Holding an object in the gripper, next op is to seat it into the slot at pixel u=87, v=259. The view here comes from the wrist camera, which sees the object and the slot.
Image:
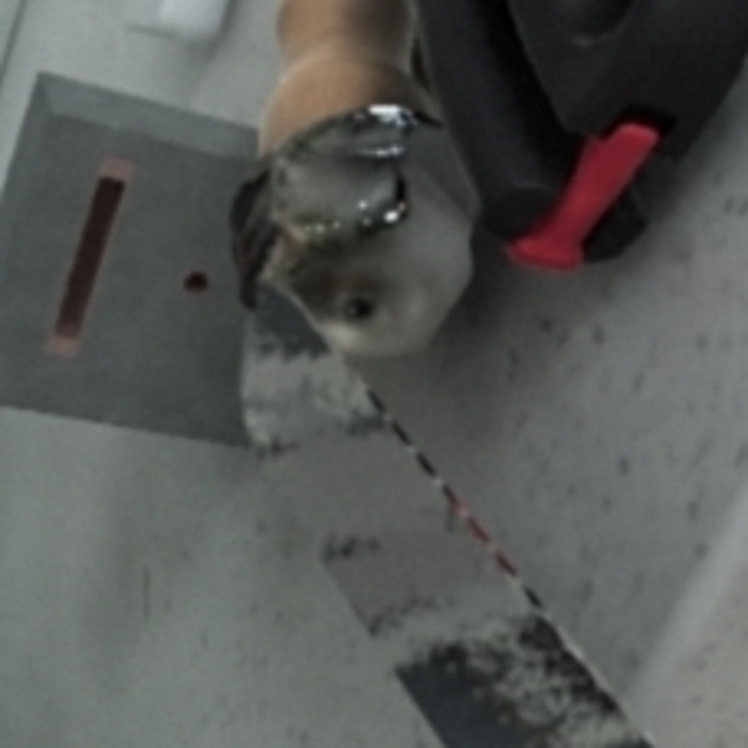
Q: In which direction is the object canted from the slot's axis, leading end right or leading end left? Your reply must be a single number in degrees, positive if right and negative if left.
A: -4.0
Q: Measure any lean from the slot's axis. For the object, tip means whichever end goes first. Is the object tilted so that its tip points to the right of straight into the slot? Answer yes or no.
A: no
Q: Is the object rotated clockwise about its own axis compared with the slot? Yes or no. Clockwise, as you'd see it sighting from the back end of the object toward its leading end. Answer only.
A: no
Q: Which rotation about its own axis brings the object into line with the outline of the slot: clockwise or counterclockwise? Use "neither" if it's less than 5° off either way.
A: clockwise
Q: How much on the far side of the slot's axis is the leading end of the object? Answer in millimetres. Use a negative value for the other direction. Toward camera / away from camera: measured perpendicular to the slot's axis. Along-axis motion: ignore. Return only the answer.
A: -3.6
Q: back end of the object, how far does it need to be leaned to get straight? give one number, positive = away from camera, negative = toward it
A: -7.2°
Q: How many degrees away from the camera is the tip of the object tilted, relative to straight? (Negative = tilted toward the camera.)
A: -7.2°
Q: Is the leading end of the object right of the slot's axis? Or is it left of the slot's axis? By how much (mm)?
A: right, 19.0 mm
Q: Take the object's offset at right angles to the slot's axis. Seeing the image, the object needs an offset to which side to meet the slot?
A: The left
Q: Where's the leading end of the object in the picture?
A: [247, 338]
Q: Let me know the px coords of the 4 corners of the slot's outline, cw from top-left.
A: [100, 175], [126, 181], [77, 340], [52, 335]
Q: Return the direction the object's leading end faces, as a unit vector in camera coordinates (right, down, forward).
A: [-0.56, -0.53, 0.63]
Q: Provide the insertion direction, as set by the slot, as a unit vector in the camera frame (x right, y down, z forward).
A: [-0.49, -0.46, 0.74]
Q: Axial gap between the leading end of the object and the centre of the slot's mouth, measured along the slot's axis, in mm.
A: 59.5 mm
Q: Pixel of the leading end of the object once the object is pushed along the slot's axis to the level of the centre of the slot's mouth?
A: [173, 200]
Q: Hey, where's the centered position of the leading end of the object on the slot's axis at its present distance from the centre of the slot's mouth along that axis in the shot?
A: [141, 411]
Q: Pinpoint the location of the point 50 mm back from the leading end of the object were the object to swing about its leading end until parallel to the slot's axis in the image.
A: [346, 516]
